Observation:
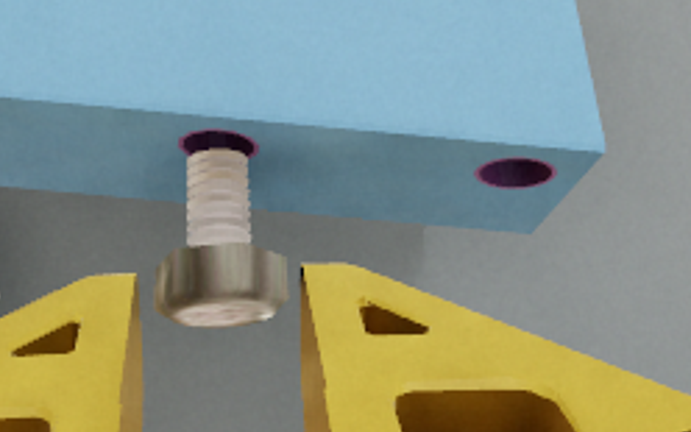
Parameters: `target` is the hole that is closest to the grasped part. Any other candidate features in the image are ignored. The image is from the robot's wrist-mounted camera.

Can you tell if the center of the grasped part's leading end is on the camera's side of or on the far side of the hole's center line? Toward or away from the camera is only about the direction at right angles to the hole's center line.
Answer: Far side
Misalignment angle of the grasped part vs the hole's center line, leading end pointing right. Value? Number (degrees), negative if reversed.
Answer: -5
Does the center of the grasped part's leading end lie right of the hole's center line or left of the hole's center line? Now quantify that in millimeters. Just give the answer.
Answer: 0.0 mm
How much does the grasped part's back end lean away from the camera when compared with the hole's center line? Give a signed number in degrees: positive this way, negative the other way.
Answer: 0
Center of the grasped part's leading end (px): (217, 161)
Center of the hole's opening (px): (218, 146)
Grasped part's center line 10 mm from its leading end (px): (220, 275)
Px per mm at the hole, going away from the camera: 4.4
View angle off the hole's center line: 67°
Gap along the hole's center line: 0.4 mm
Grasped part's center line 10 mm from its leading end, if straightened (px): (209, 274)
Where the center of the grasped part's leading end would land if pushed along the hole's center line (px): (217, 157)
